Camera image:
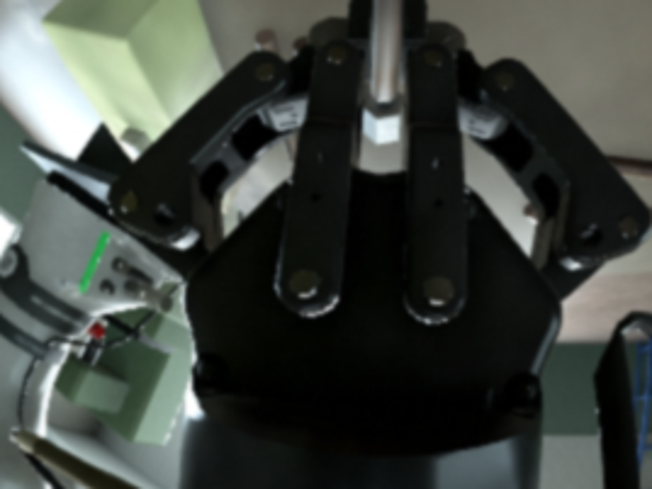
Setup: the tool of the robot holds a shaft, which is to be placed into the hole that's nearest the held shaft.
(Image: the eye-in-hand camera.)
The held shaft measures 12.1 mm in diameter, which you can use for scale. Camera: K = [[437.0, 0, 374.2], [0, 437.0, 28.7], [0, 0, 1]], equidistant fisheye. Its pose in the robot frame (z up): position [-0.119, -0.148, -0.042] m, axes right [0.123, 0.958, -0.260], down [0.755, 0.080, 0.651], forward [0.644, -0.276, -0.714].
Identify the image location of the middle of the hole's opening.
[383, 101]

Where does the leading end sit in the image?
[384, 91]

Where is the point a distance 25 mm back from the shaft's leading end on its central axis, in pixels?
[385, 59]

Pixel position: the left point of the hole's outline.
[370, 100]

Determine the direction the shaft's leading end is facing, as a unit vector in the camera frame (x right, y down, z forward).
[0.00, 0.64, 0.77]

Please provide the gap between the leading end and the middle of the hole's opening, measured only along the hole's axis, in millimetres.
11.5

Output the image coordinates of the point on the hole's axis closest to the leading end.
[383, 85]

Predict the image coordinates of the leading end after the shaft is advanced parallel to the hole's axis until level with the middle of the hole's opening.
[383, 107]

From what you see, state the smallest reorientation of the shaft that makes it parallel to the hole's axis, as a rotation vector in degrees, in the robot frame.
[-1, -8, 2]

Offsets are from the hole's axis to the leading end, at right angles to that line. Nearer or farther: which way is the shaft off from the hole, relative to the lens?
Nearer

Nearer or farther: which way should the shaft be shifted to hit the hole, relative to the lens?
Farther

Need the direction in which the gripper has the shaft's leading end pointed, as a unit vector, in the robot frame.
[0.98, -0.16, -0.13]

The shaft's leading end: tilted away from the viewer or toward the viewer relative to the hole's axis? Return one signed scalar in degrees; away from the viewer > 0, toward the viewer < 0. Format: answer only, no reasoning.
8.0

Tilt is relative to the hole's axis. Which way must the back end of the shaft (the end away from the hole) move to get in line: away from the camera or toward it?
Away from the camera

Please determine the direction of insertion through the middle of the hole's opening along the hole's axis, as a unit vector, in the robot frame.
[0.99, -0.12, 0.00]

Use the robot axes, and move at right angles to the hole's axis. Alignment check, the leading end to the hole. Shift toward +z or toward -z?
-z
